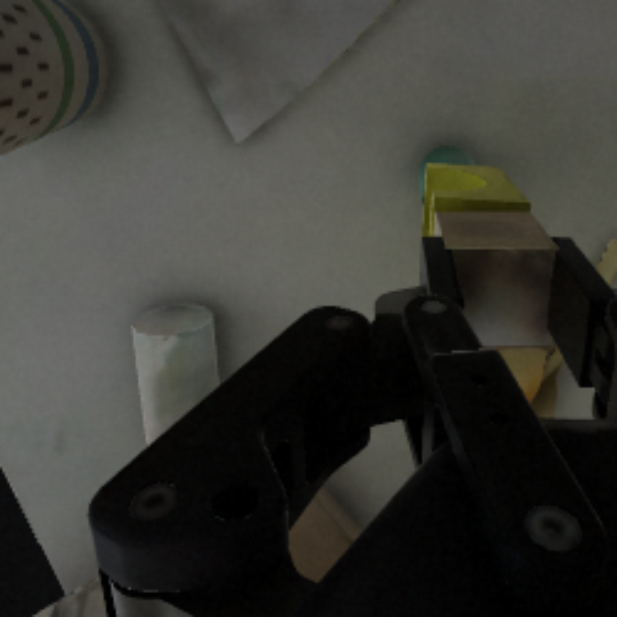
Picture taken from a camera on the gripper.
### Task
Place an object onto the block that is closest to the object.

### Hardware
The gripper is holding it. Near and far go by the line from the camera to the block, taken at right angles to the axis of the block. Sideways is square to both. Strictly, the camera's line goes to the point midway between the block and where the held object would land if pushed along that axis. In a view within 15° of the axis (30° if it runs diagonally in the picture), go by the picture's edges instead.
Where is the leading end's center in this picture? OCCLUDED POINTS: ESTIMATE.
(480, 256)
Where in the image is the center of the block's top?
(477, 246)
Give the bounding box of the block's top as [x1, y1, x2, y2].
[426, 196, 531, 294]
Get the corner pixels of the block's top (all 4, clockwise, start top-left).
(433, 196), (531, 202), (520, 294), (426, 288)
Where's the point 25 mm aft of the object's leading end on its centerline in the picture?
(496, 293)
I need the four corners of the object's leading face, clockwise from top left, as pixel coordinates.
(434, 211), (531, 210), (523, 298), (431, 299)
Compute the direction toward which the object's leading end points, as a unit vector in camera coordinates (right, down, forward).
[-0.02, -0.33, 0.94]
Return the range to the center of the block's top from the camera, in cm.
19.0 cm
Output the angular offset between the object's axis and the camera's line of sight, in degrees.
25°
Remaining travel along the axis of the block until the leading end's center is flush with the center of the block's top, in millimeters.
4.6 mm
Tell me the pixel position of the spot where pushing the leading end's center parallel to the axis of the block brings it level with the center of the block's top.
(478, 251)
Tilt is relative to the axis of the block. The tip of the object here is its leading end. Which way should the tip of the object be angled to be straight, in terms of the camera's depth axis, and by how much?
Away from the camera, 5°
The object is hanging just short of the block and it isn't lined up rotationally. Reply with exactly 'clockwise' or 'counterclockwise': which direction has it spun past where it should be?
counterclockwise
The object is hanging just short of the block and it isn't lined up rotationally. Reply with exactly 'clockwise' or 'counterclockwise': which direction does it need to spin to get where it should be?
clockwise
